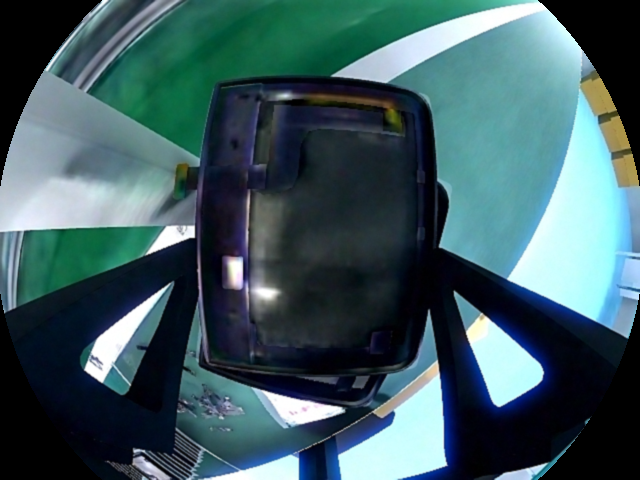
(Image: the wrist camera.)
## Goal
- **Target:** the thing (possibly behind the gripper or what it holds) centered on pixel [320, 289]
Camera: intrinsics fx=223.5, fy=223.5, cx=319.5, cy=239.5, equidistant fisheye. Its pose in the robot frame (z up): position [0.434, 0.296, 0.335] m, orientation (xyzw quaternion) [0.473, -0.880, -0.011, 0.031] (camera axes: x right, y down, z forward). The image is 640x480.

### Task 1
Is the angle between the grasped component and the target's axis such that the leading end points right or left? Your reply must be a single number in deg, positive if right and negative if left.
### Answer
1
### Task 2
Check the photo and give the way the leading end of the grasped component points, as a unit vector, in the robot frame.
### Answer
[0.00, -0.01, -1.00]
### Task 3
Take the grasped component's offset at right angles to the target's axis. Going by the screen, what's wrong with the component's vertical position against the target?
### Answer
It's high
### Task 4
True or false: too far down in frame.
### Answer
False
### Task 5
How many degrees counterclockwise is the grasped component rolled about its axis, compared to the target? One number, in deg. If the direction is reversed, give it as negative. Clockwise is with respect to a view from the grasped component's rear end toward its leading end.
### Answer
15
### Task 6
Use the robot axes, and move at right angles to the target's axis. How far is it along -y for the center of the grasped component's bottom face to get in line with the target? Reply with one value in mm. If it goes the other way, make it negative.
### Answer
-12.4
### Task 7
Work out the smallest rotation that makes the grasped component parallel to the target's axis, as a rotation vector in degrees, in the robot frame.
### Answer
[1, 0, 0]
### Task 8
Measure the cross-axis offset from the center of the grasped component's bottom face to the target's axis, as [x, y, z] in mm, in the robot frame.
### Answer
[-22.0, 12.4, 0.0]
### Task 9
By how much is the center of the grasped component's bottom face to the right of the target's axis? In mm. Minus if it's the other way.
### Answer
-1.7
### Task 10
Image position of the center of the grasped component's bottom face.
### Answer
(316, 225)
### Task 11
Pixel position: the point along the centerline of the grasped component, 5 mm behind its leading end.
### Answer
(317, 225)
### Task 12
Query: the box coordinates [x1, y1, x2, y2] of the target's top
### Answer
[197, 118, 454, 410]
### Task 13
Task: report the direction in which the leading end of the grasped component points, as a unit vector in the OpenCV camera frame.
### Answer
[-0.03, -0.06, 1.00]
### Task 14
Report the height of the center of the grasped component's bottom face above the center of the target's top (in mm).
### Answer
3.5 mm
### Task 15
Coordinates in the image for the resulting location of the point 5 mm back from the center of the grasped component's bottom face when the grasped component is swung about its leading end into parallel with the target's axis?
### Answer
(317, 225)
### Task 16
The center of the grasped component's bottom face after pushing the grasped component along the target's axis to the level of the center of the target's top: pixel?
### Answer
(316, 226)
